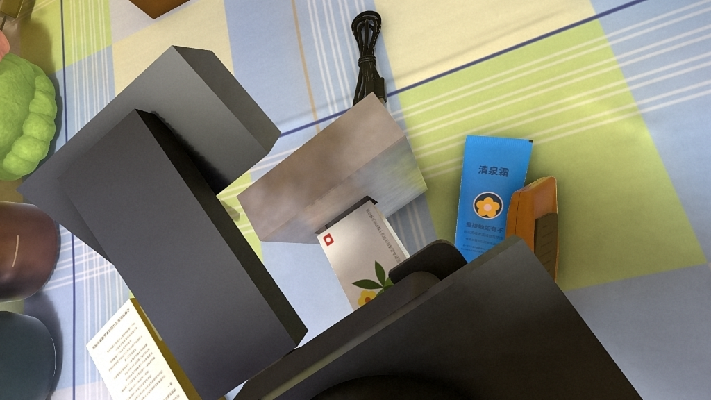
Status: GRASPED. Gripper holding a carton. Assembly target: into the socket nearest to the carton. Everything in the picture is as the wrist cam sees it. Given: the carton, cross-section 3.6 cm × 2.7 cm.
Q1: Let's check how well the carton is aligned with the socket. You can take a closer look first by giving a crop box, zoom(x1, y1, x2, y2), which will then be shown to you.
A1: zoom(270, 170, 430, 330)
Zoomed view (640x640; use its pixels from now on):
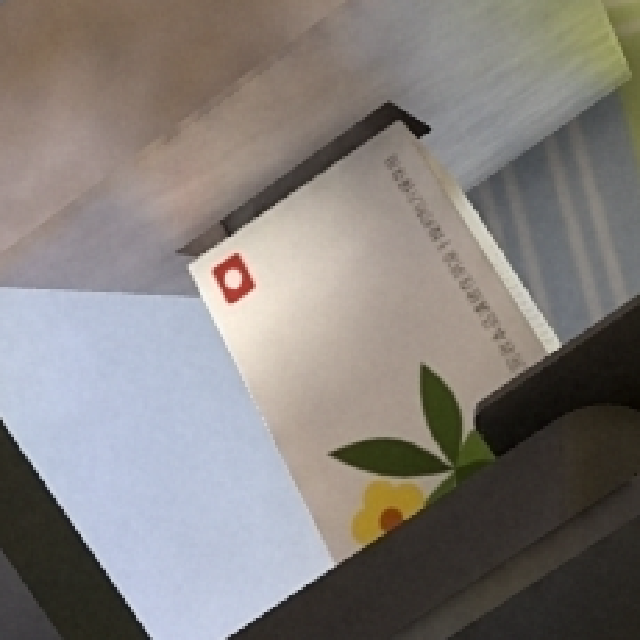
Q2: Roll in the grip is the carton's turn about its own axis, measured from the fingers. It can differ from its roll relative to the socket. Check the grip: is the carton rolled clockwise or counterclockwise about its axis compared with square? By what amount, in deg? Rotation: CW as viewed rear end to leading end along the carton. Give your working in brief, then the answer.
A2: Across its leading end, its midline runs from (227, 288) to (428, 150)
Square in the fingers, that would run from (230, 289) to (426, 148)
So it's rolled about 3° clockwise
Final answer: clockwise, 3 degrees
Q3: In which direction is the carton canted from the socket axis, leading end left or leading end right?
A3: right
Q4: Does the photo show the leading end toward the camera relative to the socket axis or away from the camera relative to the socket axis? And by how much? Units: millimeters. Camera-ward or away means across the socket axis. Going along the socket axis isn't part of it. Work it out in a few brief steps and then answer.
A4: Leading end at (327, 219), socket at (310, 188)
Gap along the axis ≈ 5.4 mm
Pushed straight in, it lands at (307, 189)
Its miss has a component of 0.3 px toward the camera
Scale that way ≈ 1.7 px/mm
Offset = 0.3 / 1.7 = 0.2 mm
Final answer: toward, 0.2 mm
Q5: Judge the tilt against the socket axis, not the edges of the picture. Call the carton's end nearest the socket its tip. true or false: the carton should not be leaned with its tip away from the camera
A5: true
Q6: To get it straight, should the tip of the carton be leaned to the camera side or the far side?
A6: Lean it 13° to the camera side.
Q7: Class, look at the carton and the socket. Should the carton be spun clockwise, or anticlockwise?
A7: anticlockwise
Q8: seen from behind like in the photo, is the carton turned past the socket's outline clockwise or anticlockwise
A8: clockwise
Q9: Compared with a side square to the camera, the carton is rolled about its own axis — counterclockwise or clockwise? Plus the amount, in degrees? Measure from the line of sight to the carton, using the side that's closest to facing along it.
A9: counterclockwise, 10 degrees
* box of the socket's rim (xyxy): [173, 100, 433, 262]
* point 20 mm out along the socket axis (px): (382, 302)
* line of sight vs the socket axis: 76 degrees
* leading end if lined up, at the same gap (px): (329, 218)
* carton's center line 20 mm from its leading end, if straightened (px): (400, 336)
